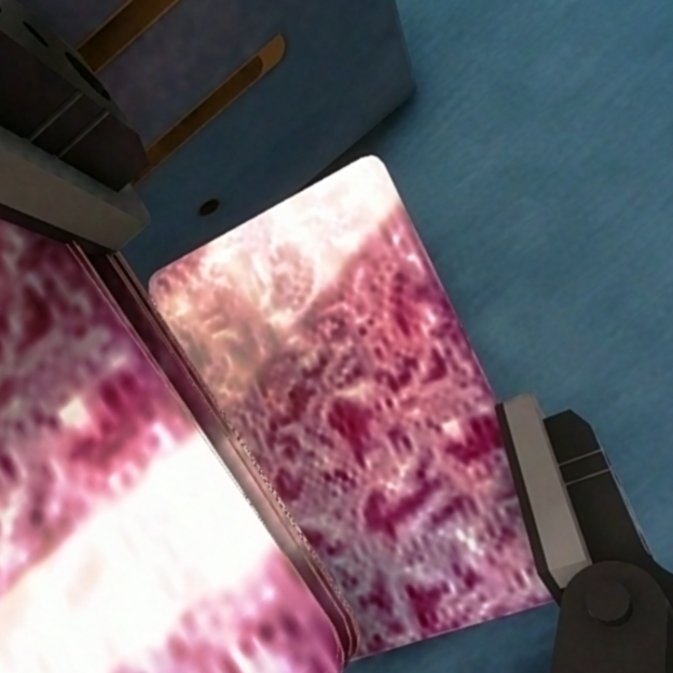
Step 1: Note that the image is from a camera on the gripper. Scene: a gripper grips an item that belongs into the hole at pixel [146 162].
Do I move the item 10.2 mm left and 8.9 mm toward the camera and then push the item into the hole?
No. Tilt the item's back end 13 degrees right and 12 degrees toward the camera, pivoting on its leading end. Twist it 9 degrees clockwise, as seen from its back end. Then make that move, and push it straight in.

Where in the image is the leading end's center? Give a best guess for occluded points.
(252, 220)

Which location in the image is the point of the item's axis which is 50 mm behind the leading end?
(350, 449)

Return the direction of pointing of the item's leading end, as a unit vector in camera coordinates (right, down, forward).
[-0.40, -0.91, 0.13]

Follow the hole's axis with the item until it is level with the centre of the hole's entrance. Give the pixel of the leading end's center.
(202, 154)

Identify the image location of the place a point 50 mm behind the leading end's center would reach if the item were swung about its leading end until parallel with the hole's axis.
(403, 419)
